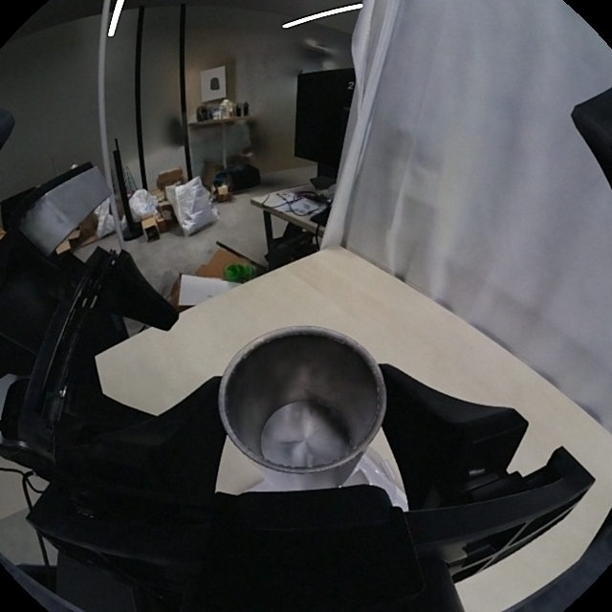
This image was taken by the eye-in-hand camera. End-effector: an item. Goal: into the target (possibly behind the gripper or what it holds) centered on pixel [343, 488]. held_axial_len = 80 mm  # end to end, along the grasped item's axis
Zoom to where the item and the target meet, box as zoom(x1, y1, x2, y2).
zoom(140, 292, 460, 612)
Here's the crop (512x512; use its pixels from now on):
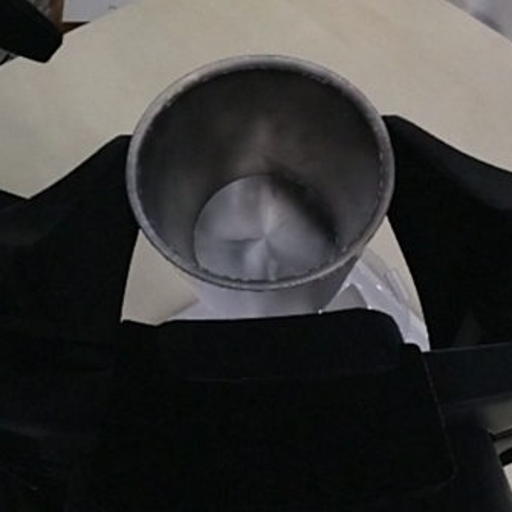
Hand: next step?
Swing the item's rear end 3.1° right and 2.6° up in the image, pivoting on its leading end. Shift the item 28.2 mm right and 23.1 mm down in the image. Then slide it straight in.
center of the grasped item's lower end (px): (266, 247)
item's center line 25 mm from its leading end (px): (264, 227)
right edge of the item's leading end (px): (350, 244)
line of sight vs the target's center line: 14.1°
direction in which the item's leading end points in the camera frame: [0.02, 0.72, 0.69]
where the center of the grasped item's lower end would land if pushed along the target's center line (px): (263, 270)
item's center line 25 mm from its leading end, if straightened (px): (268, 224)
